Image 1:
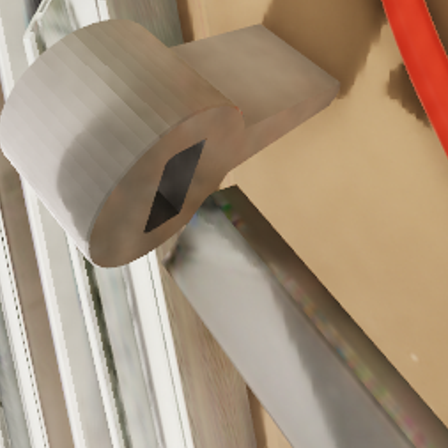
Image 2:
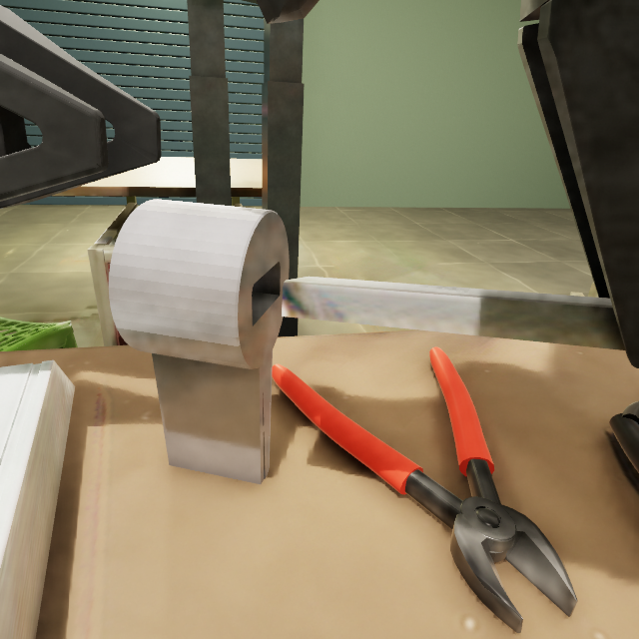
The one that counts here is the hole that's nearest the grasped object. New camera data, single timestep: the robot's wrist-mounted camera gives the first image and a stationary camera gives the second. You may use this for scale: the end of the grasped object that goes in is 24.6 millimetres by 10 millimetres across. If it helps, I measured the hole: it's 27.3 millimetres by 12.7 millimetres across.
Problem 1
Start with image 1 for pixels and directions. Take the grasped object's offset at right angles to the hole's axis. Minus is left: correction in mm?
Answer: 2.0 mm
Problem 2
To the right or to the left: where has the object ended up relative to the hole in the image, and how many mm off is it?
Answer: To the left, 2.0 mm
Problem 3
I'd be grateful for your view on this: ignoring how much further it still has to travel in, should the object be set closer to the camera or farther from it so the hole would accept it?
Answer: closer
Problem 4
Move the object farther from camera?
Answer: No
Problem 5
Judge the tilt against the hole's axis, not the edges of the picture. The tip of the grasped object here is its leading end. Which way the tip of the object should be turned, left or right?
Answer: It should be turned to the left.
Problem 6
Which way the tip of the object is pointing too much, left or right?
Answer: It points too much to the right.
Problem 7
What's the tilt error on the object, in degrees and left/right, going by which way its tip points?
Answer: 5° right
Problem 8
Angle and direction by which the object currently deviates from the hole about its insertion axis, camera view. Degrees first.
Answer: 14° clockwise
